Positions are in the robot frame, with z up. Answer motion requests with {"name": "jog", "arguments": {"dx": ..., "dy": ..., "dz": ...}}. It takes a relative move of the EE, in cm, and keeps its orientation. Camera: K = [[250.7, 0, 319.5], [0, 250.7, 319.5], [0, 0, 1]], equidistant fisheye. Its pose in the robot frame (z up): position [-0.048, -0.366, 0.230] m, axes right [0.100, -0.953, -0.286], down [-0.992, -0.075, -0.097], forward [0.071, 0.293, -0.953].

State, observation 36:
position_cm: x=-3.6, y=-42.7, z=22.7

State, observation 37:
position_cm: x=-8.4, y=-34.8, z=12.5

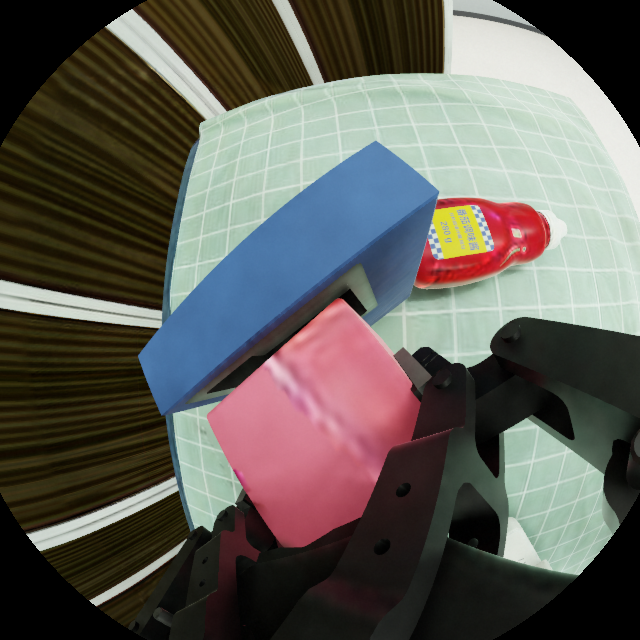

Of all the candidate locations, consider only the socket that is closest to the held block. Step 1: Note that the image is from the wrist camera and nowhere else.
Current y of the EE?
-34.8 cm
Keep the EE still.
{"name": "jog", "arguments": {"dx": 0.0, "dy": 0.0, "dz": 0.0}}
